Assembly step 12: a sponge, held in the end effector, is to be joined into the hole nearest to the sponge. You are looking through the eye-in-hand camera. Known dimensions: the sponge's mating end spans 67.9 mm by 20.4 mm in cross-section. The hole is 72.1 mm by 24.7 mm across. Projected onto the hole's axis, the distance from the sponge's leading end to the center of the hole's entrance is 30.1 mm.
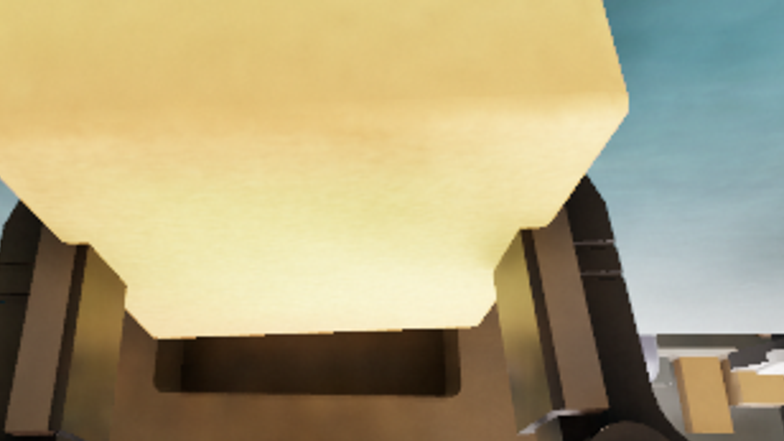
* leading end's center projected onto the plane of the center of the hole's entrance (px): [319, 302]
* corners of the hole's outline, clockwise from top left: [163, 281], [455, 284], [462, 397], [152, 392]
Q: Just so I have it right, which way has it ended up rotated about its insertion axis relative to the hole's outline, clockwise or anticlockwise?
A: Anticlockwise
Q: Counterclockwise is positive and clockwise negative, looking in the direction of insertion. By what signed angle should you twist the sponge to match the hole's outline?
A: -3°
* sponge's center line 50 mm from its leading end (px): [300, 200]
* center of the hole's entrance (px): [307, 337]
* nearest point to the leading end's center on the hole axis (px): [300, 323]
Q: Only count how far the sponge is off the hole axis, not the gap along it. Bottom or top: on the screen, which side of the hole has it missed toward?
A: top
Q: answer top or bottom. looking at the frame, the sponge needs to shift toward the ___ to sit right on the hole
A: bottom
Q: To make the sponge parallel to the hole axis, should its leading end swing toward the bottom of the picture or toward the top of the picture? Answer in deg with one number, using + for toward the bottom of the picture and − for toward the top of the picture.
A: -5
